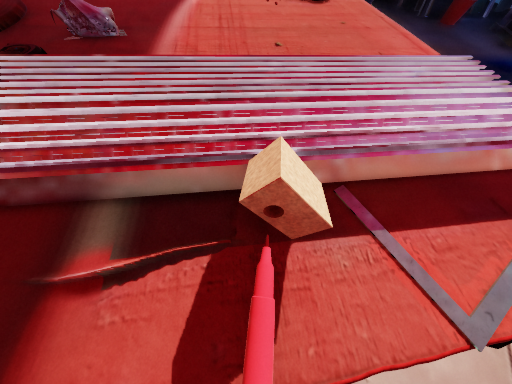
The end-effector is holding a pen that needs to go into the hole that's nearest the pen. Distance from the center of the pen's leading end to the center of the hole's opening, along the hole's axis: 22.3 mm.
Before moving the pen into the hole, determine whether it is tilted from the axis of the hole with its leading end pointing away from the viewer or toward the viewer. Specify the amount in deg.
5° toward

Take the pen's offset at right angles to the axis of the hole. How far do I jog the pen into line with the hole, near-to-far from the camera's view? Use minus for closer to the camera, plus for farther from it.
+7 mm
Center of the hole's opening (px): [273, 211]
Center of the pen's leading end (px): [267, 234]
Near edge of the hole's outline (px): [274, 205]
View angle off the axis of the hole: 53°
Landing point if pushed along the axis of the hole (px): [269, 205]
